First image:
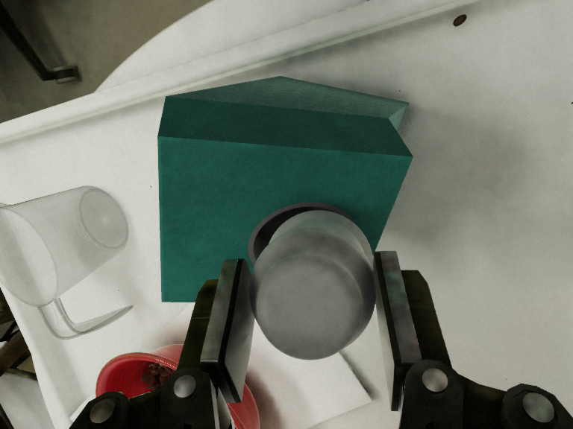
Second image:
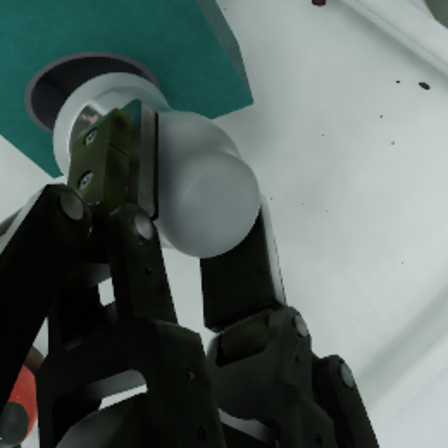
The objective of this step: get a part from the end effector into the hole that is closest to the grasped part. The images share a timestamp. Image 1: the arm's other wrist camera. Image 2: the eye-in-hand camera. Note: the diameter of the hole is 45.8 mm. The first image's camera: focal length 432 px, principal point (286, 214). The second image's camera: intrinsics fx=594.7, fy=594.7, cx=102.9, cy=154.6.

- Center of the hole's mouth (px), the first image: (303, 245)
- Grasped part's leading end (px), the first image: (318, 263)
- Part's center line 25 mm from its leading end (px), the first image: (315, 275)
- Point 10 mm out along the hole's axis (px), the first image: (307, 261)
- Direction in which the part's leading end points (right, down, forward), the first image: [0.12, -0.06, 0.99]
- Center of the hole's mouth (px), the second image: (93, 101)
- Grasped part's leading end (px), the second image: (113, 134)
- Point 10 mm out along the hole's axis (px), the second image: (94, 122)
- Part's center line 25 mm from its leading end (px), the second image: (142, 156)
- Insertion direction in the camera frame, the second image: [-0.05, -0.81, 0.59]
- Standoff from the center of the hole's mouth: 17 mm
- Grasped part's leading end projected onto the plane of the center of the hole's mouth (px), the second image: (110, 99)
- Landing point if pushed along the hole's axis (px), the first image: (311, 236)

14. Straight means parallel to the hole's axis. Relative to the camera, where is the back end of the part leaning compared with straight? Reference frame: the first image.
Toward the camera

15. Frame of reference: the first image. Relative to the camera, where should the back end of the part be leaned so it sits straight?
Away from the camera

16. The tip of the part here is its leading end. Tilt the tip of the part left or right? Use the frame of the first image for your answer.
Left

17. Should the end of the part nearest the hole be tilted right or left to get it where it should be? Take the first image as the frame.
left

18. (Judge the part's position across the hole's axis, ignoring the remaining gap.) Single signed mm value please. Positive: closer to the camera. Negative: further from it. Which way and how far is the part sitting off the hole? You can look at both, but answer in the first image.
5

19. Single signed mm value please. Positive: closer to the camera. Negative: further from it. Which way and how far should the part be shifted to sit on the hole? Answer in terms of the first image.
-5

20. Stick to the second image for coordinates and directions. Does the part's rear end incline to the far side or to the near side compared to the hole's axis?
Near side

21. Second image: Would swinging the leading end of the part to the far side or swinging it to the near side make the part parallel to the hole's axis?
Near side
